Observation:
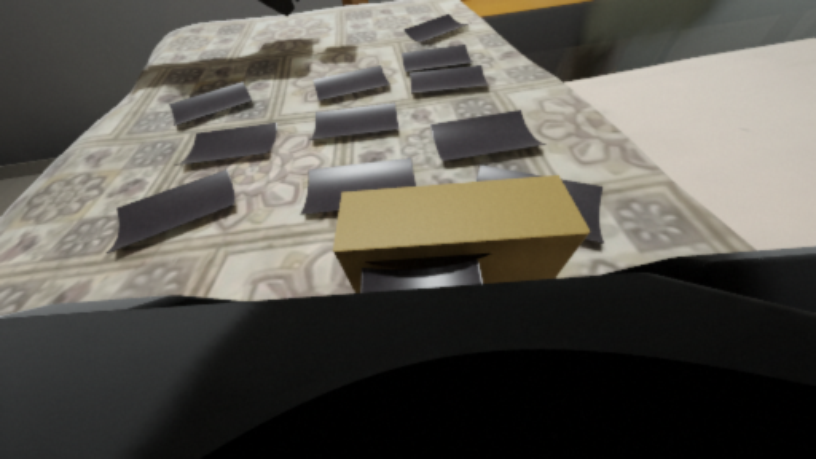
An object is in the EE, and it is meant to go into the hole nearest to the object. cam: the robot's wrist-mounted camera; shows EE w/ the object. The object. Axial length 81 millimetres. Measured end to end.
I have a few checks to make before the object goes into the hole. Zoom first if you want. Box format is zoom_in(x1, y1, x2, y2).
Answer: zoom_in(270, 130, 540, 400)
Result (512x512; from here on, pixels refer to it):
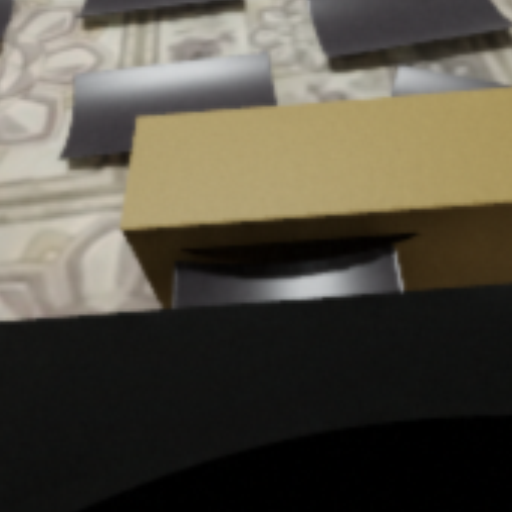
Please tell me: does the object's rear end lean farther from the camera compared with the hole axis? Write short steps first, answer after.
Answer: If it were straight, the object would be seen about 60° from end-on
It's seen about 68° from end-on
Its rear end leans 68 - 60 = 8° farther from the camera, so its leading end points closer to the camera
Answer: yes
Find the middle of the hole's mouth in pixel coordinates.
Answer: (300,252)
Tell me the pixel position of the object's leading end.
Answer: (284,257)
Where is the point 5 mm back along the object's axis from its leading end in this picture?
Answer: (285,279)
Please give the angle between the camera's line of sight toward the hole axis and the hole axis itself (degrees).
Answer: 60°
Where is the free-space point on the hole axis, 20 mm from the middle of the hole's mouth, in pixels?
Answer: (308,338)
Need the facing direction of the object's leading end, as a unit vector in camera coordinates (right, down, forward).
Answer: [-0.05, -0.86, 0.50]
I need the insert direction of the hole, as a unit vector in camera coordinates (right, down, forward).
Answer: [-0.04, -0.79, 0.61]
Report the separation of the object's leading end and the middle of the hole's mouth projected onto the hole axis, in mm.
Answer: 1.0 mm
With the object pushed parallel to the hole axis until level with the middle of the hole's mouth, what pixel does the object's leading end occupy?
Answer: (283,253)
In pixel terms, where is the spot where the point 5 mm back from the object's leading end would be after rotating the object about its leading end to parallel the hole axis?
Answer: (285,277)
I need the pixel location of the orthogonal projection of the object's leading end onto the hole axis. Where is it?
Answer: (300,256)
